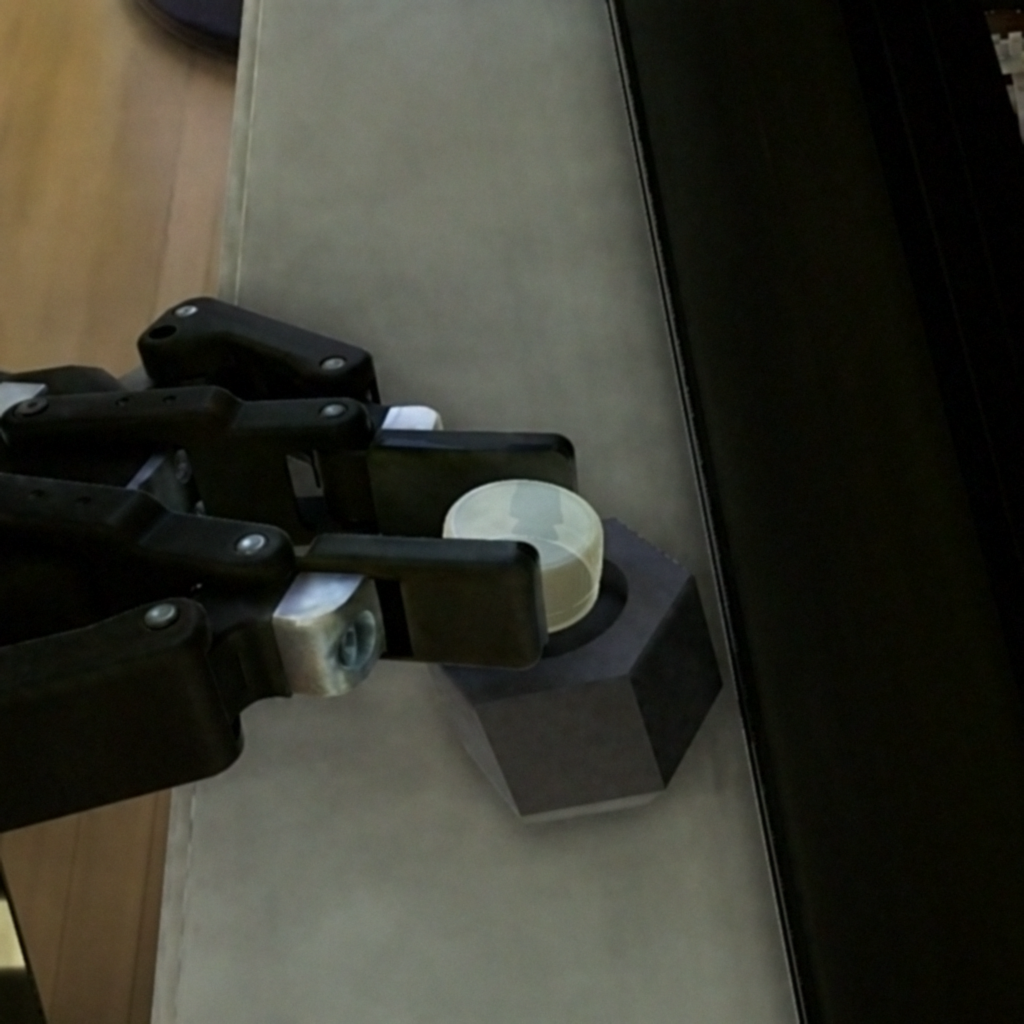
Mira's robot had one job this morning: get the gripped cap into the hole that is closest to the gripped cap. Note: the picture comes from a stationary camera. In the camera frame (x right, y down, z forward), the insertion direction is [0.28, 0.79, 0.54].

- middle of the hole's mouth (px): (549, 603)
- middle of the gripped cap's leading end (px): (520, 582)
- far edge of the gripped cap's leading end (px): (506, 534)
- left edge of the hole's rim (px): (474, 631)
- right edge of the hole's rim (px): (625, 576)
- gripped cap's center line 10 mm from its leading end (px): (523, 537)
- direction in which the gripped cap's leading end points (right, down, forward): [-0.04, 0.80, 0.60]
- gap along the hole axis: 8 mm
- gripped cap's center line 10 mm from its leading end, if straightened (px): (503, 537)
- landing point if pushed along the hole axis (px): (533, 617)

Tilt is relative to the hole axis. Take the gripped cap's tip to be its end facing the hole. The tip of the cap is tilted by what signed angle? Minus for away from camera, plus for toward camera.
-7°

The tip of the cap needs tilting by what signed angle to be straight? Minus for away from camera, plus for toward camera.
+7°

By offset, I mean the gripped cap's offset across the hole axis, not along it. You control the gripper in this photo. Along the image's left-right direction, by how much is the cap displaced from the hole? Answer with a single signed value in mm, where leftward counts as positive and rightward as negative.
+4 mm

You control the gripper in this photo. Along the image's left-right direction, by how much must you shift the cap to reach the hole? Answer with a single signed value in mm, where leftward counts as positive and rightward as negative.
-4 mm

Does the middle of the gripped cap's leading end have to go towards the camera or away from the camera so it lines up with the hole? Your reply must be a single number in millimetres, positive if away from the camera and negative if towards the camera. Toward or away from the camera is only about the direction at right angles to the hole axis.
+2

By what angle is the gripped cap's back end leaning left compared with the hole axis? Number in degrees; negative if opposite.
-18

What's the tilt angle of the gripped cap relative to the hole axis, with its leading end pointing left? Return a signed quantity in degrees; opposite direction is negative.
+18
